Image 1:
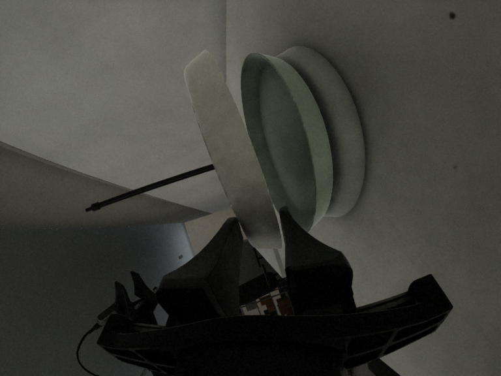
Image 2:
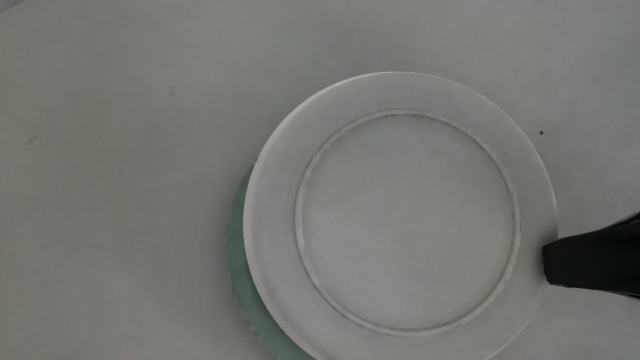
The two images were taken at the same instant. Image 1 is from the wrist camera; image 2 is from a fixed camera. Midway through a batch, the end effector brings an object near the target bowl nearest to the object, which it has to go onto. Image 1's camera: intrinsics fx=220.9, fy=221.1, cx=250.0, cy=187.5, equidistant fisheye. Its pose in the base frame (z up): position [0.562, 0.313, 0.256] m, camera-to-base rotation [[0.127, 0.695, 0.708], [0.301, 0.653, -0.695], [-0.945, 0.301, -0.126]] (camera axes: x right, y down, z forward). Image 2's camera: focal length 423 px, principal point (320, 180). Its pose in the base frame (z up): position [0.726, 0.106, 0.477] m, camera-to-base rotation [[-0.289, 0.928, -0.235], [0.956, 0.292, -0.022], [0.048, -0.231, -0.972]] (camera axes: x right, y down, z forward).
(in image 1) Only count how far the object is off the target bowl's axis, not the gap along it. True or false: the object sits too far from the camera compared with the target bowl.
False

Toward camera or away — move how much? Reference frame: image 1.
16.9 mm away from the camera.

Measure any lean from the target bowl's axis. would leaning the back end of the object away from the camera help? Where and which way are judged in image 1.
no
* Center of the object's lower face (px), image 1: (239, 150)
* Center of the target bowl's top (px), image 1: (268, 146)
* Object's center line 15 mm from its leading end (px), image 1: (224, 156)
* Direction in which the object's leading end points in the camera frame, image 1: [0.93, -0.37, 0.06]
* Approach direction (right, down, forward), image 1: [0.95, -0.30, 0.13]
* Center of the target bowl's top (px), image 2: (366, 240)
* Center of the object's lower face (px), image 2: (399, 220)
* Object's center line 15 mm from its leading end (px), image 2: (404, 219)
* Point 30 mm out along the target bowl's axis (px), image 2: (374, 235)
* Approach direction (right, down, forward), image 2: [-0.05, 0.23, 0.97]
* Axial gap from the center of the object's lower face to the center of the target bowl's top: 31.4 mm
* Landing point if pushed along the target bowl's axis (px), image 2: (388, 227)
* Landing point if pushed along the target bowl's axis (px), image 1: (272, 141)
